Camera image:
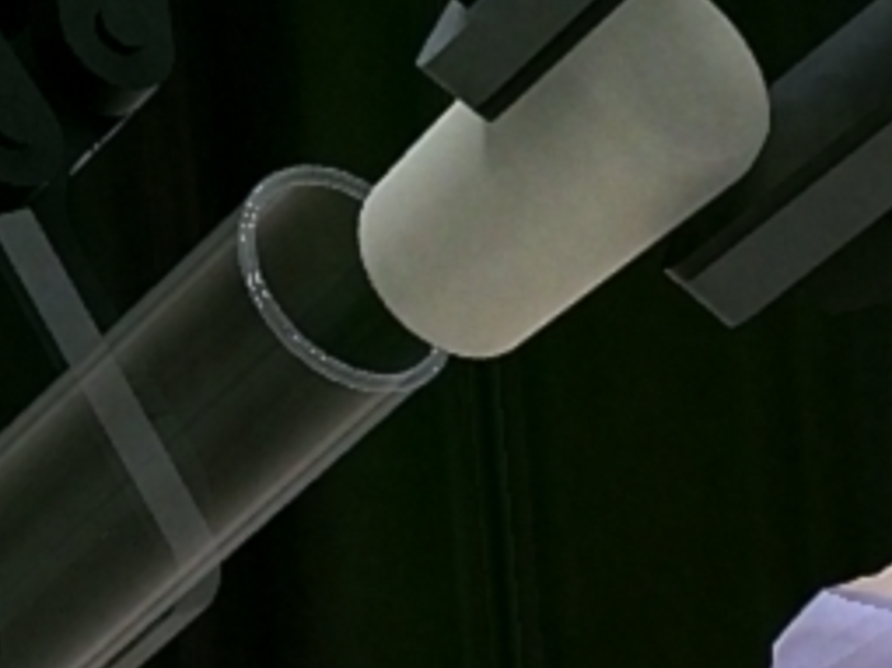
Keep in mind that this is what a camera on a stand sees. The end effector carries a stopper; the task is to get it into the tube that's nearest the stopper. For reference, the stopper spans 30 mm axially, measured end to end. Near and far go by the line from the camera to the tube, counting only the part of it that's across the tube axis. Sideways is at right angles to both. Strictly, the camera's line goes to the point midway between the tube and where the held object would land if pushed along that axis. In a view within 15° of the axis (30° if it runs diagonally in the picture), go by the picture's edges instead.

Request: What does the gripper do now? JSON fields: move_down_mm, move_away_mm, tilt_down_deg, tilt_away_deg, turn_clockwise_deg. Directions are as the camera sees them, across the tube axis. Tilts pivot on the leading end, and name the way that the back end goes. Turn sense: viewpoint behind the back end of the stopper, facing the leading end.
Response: {"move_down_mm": -4.4, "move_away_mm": 4.9, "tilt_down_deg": 0, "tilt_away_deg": -1, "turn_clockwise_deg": 0}
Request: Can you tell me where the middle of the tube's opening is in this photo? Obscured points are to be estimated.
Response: [352, 274]
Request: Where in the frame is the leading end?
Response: [439, 271]
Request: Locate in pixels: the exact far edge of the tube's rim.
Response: [407, 224]
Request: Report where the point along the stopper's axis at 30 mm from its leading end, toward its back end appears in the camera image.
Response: [673, 63]
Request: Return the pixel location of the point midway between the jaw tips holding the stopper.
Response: [667, 76]
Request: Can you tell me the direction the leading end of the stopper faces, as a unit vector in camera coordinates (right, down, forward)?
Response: [-0.57, 0.50, 0.66]
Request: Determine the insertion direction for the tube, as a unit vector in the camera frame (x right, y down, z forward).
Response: [-0.55, 0.49, 0.67]
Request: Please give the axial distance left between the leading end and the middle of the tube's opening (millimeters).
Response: 11.2 mm
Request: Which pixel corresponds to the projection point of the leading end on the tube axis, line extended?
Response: [431, 201]
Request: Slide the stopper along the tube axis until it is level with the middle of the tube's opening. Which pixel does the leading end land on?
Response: [359, 344]
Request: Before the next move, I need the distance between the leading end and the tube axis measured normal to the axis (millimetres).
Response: 6.6 mm
